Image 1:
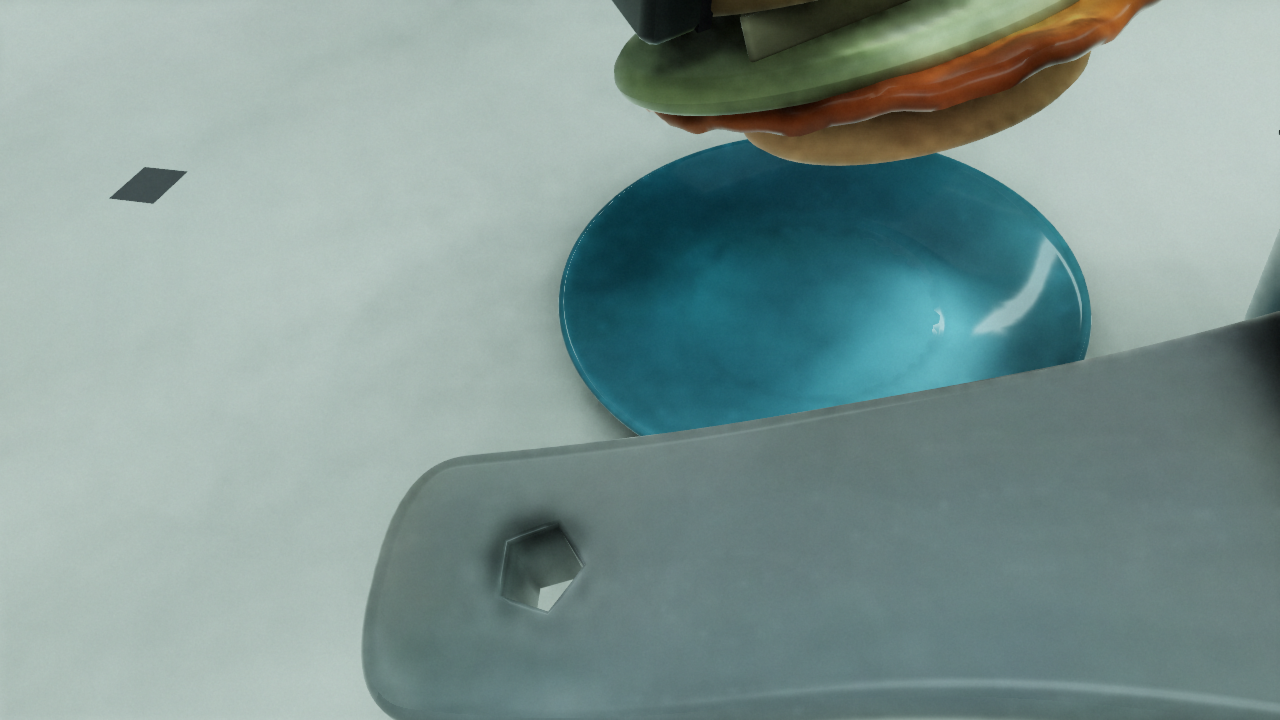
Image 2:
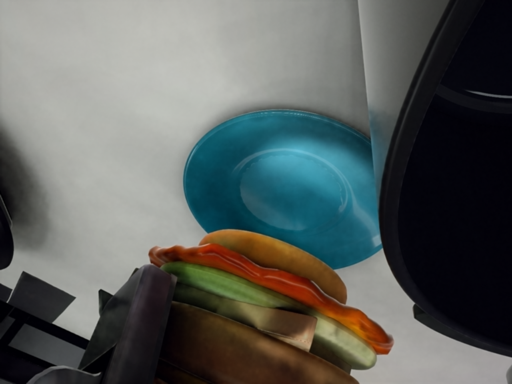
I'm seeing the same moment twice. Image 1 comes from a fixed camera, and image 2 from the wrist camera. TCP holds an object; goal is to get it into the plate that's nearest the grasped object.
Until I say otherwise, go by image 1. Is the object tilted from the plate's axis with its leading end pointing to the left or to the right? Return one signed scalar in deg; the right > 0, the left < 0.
14
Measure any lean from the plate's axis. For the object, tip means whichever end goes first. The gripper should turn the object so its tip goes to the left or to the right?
So the tip goes to the left.
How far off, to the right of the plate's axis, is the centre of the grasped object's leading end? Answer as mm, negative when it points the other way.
13.3
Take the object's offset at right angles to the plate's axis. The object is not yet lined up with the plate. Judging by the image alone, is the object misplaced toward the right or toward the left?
Toward the right
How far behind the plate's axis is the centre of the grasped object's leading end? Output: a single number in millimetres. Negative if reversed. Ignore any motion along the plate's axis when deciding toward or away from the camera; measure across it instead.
-1.0
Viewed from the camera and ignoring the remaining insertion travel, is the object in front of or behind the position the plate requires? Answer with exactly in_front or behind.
in_front
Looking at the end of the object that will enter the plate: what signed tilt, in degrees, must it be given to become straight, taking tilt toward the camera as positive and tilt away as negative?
-9°
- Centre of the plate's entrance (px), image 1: (808, 275)
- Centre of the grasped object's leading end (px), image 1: (907, 97)
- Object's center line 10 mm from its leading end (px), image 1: (899, 33)
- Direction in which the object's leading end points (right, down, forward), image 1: [0.29, 0.79, 0.54]
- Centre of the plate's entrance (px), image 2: (287, 209)
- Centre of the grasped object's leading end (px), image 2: (273, 264)
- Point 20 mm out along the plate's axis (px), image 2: (279, 243)
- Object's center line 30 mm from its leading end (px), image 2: (242, 353)
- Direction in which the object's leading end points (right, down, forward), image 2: [0.35, -0.81, 0.48]
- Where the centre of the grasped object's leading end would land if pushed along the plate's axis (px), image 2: (289, 188)
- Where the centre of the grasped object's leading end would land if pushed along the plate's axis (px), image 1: (878, 284)
